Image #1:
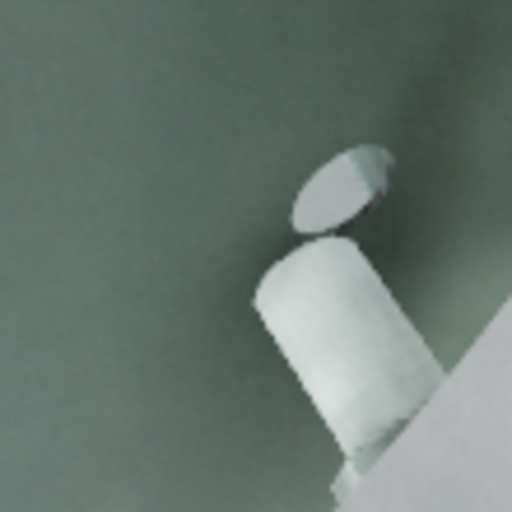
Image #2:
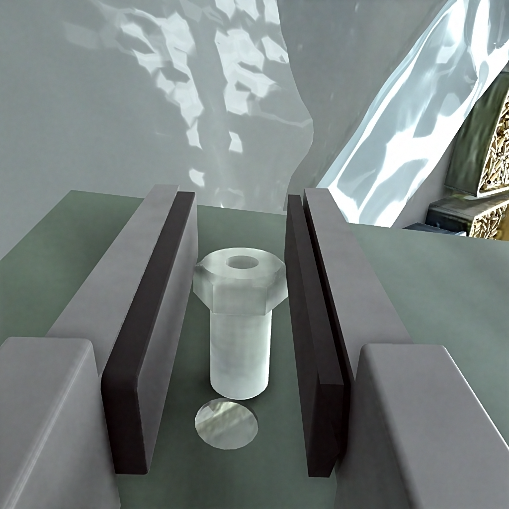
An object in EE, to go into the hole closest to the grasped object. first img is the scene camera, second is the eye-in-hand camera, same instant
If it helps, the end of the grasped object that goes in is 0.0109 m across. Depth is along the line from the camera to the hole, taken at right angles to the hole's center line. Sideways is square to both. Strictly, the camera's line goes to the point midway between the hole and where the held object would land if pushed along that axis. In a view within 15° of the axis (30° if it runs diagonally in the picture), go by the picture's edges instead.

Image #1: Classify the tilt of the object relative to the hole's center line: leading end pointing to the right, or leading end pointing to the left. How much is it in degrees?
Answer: Right, 3°
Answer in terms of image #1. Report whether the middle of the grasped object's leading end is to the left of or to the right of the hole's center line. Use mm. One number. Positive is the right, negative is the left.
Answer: -7.5
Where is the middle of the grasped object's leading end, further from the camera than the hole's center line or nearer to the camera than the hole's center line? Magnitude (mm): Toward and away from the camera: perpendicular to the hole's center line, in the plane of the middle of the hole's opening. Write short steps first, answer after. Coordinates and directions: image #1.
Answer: Image #1: leading end at (302, 270), hole at (343, 193)
Image #2: leading end at (239, 382), hole at (227, 422)
Let g be the gap along the axis, d the offset away from image #1's camera, and s the offset to the right in image #1
s ≈ -7.5 mm
In image #1 it looks 3.1 mm out along the axis: 0.84 g + 0.54 d + 0.03 s = 3.1
In image #2 it looks 1.4 mm across the axis (right is positive): -0.85 d - 0.52 s = 1.4
Solving: g = 2.1 mm, d = 2.9 mm
=> Further, 2.9 mm
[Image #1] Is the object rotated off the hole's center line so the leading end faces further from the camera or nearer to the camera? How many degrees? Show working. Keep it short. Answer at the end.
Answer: Leading end at (302, 270)
10 mm back along its center line: (357, 355)
If it were straight, that would be at (358, 347)
The difference has a component of 6.5 px further from the camera
At about 4.63 px/mm, that's 6.5 / 4.63 = 1.4 mm
Its rear end leans asin(1.4 / 10) = 8° that way, so its leading end points nearer to the camera
=> Nearer, 8°
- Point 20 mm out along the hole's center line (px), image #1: (472, 348)
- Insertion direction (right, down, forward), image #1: [-0.39, -0.55, 0.74]
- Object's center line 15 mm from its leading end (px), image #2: (240, 313)
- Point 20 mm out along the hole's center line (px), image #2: (238, 334)
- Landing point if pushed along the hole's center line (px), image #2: (238, 389)
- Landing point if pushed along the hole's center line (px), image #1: (291, 256)
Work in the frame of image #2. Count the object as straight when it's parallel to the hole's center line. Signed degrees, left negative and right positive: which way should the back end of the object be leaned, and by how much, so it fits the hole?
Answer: +5°
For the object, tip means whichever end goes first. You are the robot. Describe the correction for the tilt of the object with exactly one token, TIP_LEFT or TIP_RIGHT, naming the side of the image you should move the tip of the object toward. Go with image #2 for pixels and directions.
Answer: TIP_LEFT
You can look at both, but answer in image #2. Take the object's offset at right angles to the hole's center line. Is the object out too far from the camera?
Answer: Yes
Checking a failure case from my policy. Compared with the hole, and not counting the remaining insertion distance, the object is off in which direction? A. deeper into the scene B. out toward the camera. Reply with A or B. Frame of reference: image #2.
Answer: A
